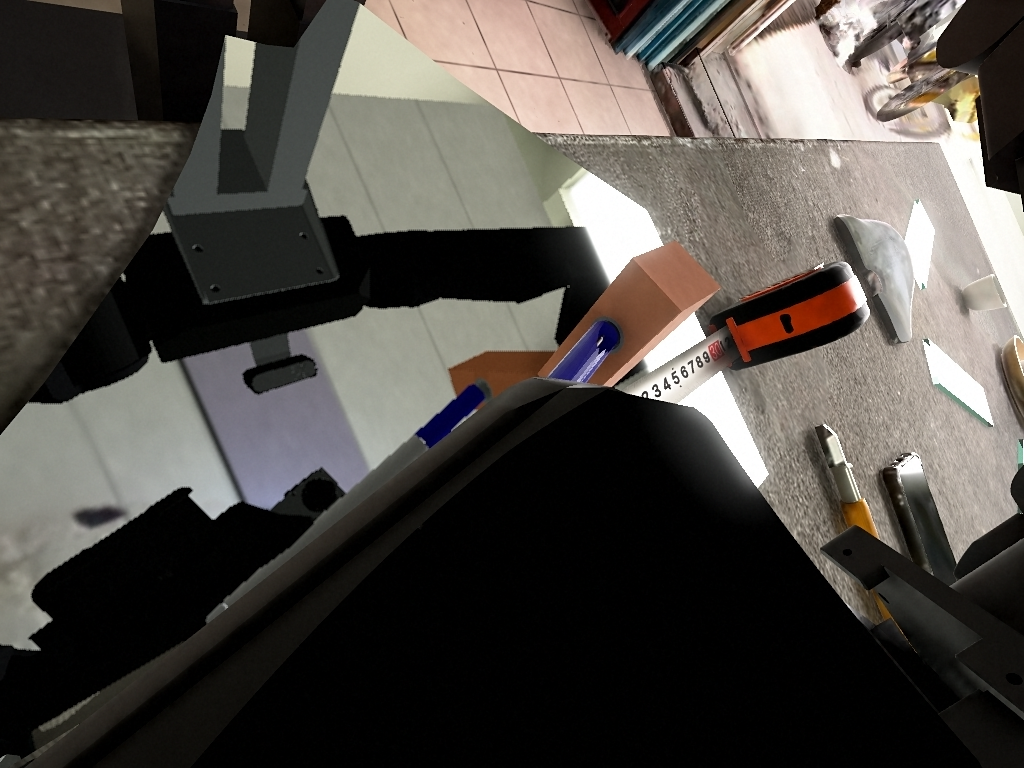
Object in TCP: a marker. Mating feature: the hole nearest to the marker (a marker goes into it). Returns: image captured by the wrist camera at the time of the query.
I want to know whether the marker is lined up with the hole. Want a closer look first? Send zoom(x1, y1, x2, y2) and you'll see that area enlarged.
zoom(520, 290, 650, 420)
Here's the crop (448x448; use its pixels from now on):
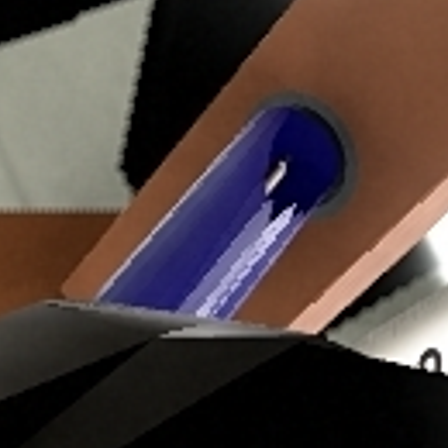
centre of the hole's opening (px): [298, 156]
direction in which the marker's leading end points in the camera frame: [0.53, -0.55, 0.65]
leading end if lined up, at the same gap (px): [283, 165]
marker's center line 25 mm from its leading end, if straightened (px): [128, 243]

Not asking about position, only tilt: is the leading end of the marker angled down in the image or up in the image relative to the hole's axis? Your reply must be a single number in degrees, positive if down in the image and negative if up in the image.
-13

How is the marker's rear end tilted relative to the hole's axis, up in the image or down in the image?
down

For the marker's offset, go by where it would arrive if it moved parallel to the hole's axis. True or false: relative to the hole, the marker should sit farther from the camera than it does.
True

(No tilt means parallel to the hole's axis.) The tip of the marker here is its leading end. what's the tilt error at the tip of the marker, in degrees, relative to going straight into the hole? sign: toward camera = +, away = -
-5°

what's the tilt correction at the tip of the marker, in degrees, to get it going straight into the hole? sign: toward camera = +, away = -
+5°
